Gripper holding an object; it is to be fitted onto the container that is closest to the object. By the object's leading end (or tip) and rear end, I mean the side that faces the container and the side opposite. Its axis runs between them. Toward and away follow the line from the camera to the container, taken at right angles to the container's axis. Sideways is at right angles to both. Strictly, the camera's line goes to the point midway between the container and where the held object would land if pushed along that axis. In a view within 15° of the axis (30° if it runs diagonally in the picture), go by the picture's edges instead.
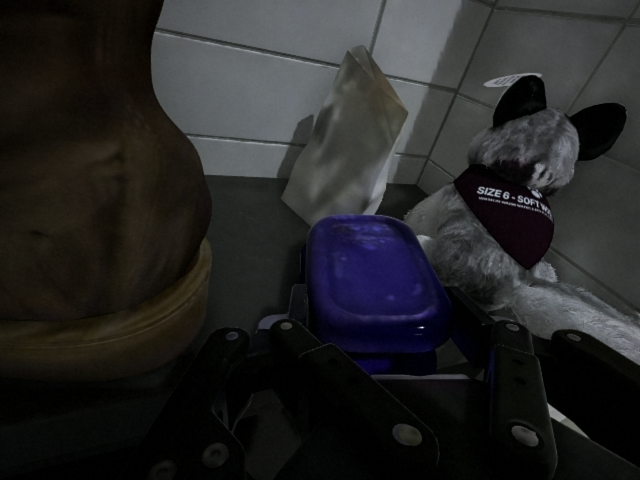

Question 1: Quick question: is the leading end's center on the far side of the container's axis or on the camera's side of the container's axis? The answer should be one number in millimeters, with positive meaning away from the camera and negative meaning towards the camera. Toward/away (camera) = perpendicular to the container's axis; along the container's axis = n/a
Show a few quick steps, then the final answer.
Leading end at (368, 272), container at (360, 295)
Gap along the axis ≈ 14.8 mm
Pushed straight on, it lands at (360, 290)
Its miss has a component of 5.2 px away from the camera
Scale that way ≈ 1.13 px/mm
Offset = 5.2 / 1.13 = 4.6 mm
Answer: 4.6
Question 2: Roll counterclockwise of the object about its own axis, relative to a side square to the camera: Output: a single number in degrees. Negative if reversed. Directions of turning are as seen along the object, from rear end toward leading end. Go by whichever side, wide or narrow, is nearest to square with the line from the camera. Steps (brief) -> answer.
Across its leading end, its midline runs from (305, 271) to (430, 272)
Square to the camera, that would run from (307, 263) to (433, 281)
So it's rolled about 13° counterclockwise
Answer: 13
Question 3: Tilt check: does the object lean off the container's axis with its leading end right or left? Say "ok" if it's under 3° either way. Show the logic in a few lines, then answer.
Leading end at (368, 272)
10 mm back along its center line: (370, 258)
If it were straight, that would be at (373, 259)
The difference has a component of 3.7 px left
At about 1.83 px/mm, that's 3.7 / 1.83 = 2.0 mm
Its rear end leans asin(2.0 / 10) = 12° that way, so its leading end points right
Answer: right
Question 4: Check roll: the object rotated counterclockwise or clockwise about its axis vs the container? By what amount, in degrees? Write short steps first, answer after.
Across its leading end, its midline runs from (305, 271) to (430, 272)
Matched to the container, that would run from (305, 272) to (430, 271)
So it's rolled about 1° clockwise
Answer: clockwise, 1°
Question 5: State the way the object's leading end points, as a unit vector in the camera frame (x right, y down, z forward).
[-0.02, 0.84, 0.54]
